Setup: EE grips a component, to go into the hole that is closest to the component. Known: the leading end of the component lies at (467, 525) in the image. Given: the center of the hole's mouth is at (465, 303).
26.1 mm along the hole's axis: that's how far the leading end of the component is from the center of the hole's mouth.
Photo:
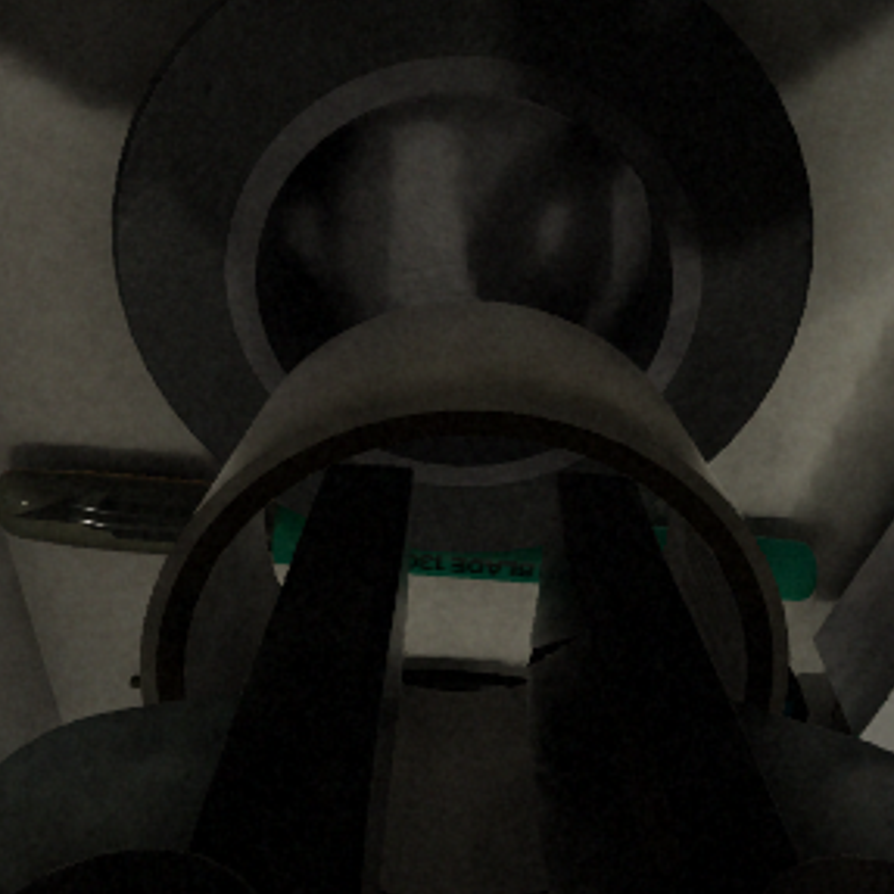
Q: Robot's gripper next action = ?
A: Tilt the component's back end 13° farther from the camera, pivoting on its leading end. Move the component 10.6 mm closer to the camera. Then push it straight in.
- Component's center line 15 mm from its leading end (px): (467, 622)
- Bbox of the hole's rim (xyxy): [255, 93, 673, 465]
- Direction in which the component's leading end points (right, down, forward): [-0.03, -0.31, 0.95]
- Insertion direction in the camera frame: [-0.01, -0.51, 0.86]
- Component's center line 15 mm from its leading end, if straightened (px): (465, 655)
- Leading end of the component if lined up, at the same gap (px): (460, 436)
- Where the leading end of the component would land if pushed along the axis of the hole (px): (470, 379)
